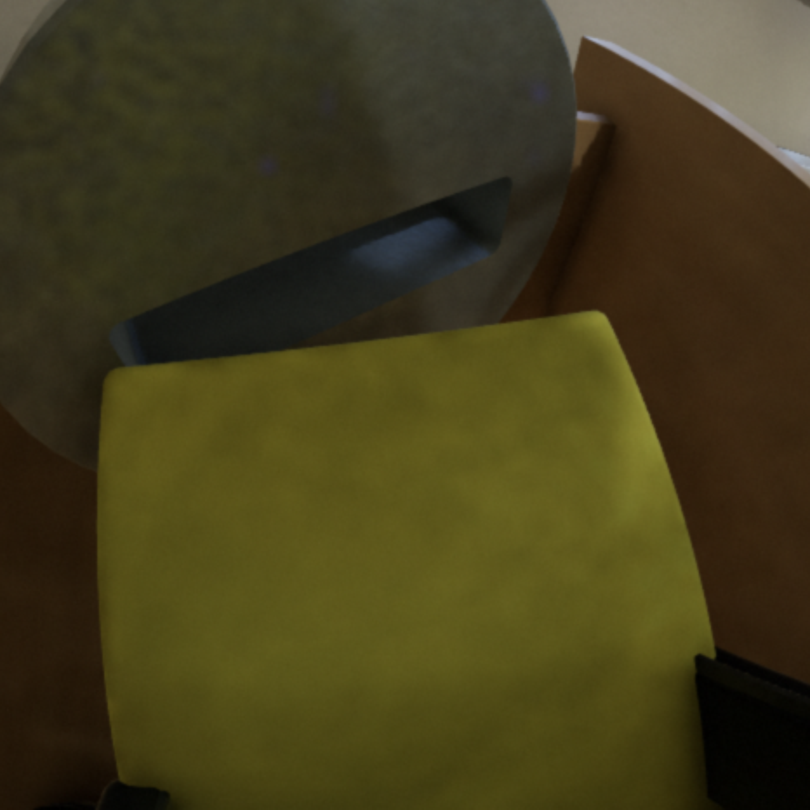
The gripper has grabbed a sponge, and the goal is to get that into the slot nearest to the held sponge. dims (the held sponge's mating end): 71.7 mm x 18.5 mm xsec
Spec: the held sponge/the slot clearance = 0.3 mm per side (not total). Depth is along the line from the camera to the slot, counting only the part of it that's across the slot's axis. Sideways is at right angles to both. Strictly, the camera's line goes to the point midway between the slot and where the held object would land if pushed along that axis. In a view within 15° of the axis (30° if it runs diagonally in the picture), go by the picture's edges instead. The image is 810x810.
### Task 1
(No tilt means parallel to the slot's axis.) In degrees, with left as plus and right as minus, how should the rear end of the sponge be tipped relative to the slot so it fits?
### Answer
-22.6°

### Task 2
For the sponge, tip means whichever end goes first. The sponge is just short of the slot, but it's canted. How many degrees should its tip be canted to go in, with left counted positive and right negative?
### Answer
+22.6°

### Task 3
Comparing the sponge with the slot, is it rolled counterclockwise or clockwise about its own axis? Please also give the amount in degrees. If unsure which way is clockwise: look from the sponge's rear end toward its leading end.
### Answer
1.5° clockwise

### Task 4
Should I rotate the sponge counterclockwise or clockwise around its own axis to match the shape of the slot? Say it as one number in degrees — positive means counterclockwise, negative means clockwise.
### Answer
1.5

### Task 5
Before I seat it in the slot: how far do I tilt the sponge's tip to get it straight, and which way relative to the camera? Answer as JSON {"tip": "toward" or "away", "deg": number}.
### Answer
{"tip": "away", "deg": 1.7}
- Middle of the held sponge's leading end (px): x=370, y=364
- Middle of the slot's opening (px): x=343, y=281
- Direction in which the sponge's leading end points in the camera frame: [-0.15, -0.82, 0.55]
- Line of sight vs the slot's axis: 49.7°
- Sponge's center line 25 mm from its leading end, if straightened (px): x=478, y=506
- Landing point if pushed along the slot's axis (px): x=320, y=299
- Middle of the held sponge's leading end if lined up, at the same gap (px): x=396, y=344
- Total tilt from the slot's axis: 22.7°
